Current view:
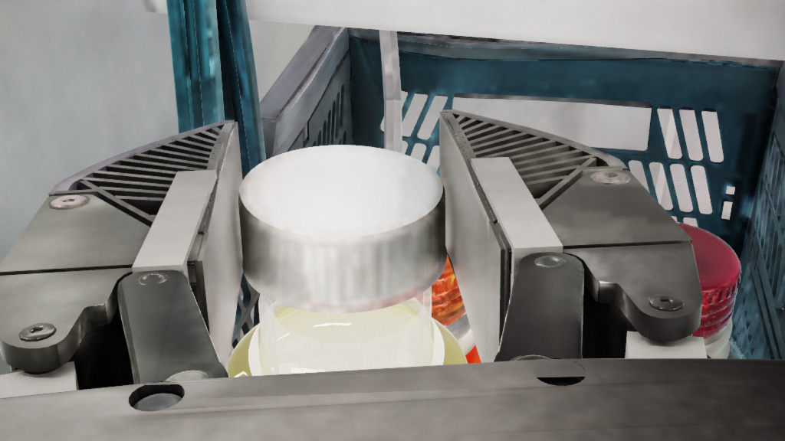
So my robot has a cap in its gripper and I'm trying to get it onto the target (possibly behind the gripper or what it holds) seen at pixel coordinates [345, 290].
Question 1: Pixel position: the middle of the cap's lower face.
(344, 257)

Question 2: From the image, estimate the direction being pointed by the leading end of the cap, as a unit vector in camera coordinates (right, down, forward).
[0.00, 0.89, 0.46]

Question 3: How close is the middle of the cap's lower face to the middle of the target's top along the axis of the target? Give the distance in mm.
5.2 mm

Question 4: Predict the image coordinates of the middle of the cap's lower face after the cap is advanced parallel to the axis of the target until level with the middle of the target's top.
(345, 279)

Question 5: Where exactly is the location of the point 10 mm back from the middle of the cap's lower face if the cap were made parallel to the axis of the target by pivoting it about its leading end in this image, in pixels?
(343, 214)

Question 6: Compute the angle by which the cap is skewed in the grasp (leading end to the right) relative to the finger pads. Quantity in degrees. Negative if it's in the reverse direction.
-1

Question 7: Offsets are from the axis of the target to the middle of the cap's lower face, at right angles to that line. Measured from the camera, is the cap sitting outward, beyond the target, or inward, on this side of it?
Outward

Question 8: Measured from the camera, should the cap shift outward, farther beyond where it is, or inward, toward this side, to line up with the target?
Inward

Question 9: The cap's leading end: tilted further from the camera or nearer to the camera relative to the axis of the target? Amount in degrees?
nearer, 6°

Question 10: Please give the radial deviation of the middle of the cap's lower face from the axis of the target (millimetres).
3.8 mm
